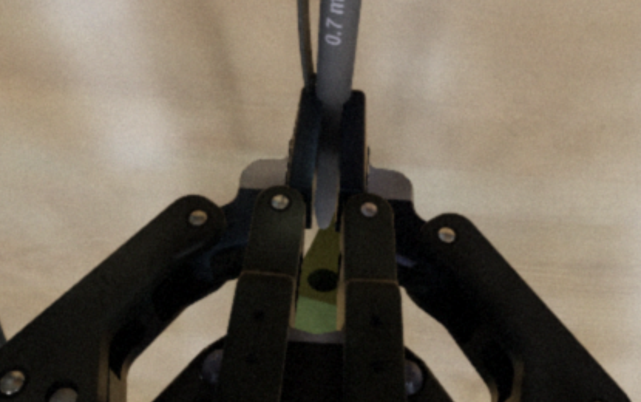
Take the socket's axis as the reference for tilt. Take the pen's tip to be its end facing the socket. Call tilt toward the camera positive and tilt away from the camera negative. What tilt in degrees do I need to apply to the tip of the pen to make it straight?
+20.3°

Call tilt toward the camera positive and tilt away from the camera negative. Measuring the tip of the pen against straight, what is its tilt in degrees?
-20.3°

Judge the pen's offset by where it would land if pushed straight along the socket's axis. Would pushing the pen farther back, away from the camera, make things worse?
Yes

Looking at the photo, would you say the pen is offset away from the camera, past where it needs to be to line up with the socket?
Yes

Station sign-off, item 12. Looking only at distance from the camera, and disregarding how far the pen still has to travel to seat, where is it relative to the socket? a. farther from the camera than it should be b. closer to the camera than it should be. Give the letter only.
a

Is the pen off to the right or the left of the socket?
It's off to the left.

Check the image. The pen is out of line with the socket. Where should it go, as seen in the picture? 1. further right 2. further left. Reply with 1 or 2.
1

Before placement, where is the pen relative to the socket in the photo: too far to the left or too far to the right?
It's too far to the left.
